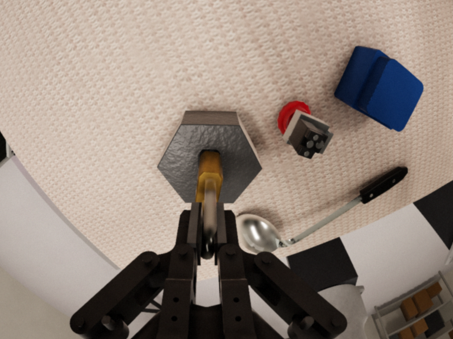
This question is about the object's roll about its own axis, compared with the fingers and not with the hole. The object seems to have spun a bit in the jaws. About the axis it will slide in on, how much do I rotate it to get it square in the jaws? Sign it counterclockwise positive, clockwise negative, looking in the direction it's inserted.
8°

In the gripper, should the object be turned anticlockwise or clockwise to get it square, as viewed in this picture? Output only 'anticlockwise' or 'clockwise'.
anticlockwise

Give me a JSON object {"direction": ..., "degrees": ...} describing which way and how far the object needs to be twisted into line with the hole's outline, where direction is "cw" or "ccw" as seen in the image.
{"direction": "ccw", "degrees": 8}

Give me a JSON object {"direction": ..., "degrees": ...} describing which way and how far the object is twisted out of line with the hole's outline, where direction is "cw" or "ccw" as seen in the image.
{"direction": "cw", "degrees": 8}

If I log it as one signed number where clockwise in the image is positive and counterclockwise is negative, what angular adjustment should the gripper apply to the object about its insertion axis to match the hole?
-8°
